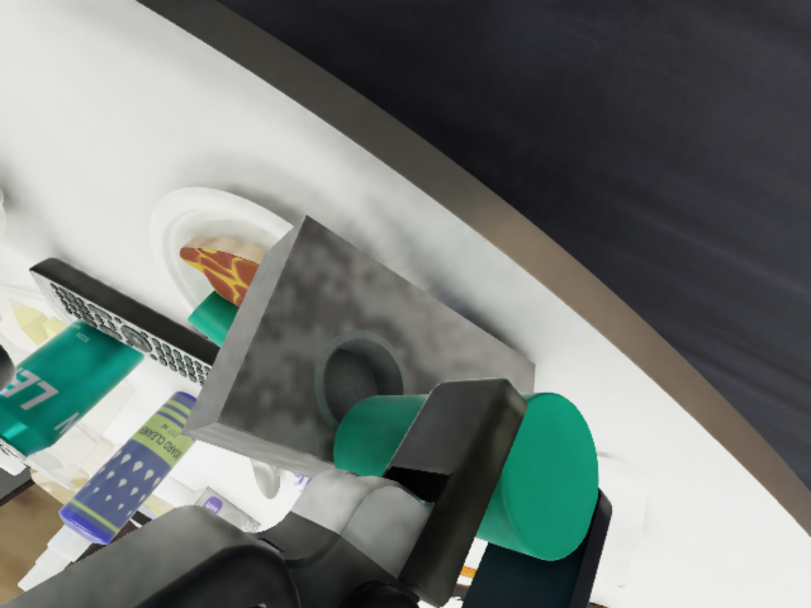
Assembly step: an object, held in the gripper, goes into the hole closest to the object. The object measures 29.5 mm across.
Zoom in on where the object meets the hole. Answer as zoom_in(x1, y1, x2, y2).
zoom_in(210, 208, 610, 608)
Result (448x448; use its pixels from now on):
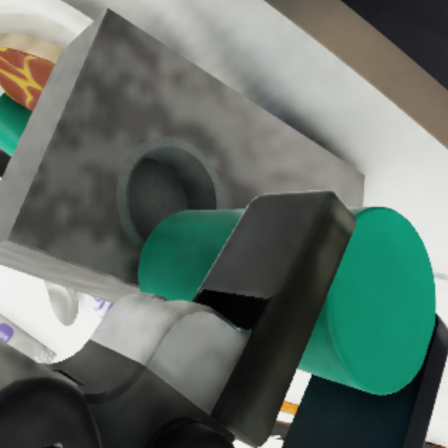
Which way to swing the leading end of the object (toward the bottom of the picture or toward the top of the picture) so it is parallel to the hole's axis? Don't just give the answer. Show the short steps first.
Leading end at (188, 268)
50 mm back along its center line: (341, 290)
If it were straight, that would be at (344, 251)
The difference has a component of 36.4 px toward the bottom of the picture
At about 5.73 px/mm, that's 36.4 / 5.73 = 6.4 mm
Its back end leans asin(6.4 / 50) = 7° that way, so its leading end points toward the top of the picture
Final answer: Down
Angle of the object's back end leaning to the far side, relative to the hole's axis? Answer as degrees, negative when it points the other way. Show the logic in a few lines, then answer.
Leading end at (188, 268)
50 mm back along its center line: (341, 290)
If it were straight, that would be at (344, 251)
The difference has a component of 9.7 px to the near side
At about 3.45 px/mm, that's 9.7 / 3.45 = 2.8 mm
Its back end leans asin(2.8 / 50) = 3° that way, so its leading end points to the far side
Final answer: -3
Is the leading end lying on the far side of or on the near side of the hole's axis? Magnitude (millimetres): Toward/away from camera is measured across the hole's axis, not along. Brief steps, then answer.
Leading end at (188, 268), hole at (174, 198)
Gap along the axis ≈ 9.7 mm
Pushed straight in, it lands at (167, 270)
Its miss has a component of 18.8 px to the near side
Scale that way ≈ 2.98 px/mm
Offset = 18.8 / 2.98 = 6.3 mm
Final answer: Near side, 6.3 mm
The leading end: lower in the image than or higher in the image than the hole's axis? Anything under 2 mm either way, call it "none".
Lower
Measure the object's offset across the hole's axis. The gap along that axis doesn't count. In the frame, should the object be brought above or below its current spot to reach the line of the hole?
Above
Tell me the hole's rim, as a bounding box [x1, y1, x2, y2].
[126, 146, 216, 254]
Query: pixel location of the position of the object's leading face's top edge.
(182, 210)
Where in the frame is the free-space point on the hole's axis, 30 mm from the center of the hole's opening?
(242, 178)
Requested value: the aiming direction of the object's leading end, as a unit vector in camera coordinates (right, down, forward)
[-0.60, 0.17, 0.78]
